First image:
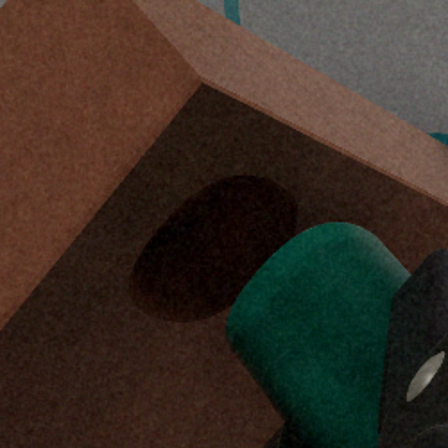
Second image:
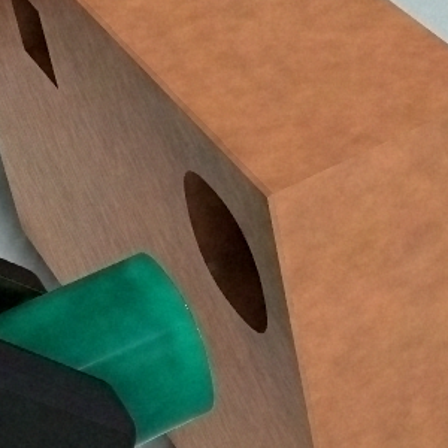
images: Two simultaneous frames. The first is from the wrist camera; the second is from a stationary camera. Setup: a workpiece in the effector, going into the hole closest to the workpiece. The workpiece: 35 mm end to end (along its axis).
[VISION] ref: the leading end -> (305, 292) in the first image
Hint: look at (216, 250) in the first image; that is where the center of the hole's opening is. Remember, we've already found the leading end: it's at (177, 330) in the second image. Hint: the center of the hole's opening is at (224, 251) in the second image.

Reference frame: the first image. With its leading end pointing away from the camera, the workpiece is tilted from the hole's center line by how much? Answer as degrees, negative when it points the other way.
1.1
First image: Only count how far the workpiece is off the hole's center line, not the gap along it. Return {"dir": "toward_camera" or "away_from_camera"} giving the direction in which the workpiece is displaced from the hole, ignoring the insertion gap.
{"dir": "away_from_camera"}
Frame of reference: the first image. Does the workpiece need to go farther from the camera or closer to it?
Closer to the camera, by 3.8 mm.
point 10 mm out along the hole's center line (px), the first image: (266, 313)
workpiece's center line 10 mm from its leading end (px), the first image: (358, 357)
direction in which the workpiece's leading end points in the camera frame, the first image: [-0.57, -0.53, 0.63]
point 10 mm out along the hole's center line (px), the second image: (147, 287)
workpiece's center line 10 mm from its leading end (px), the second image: (98, 366)
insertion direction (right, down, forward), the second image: [0.89, -0.37, 0.28]
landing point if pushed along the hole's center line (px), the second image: (243, 298)
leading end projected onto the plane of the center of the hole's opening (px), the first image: (262, 239)
